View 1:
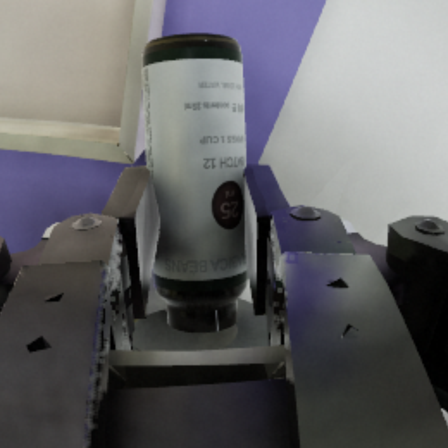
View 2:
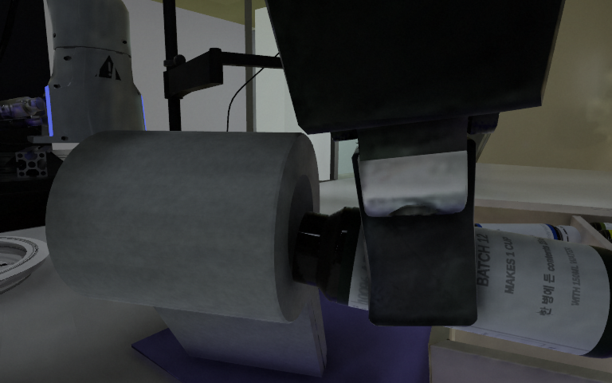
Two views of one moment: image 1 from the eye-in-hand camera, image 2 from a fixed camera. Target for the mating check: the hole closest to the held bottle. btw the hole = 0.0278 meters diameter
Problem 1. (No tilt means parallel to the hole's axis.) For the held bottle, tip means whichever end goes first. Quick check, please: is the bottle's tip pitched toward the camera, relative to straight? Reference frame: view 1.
Yes
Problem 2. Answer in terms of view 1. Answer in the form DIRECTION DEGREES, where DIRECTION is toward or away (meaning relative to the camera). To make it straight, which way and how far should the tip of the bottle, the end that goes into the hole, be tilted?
away 6
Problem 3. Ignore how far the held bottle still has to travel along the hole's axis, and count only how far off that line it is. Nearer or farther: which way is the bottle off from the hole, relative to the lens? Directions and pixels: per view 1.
Farther
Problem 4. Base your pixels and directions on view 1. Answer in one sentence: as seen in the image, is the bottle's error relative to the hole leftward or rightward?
Its error is rightward.
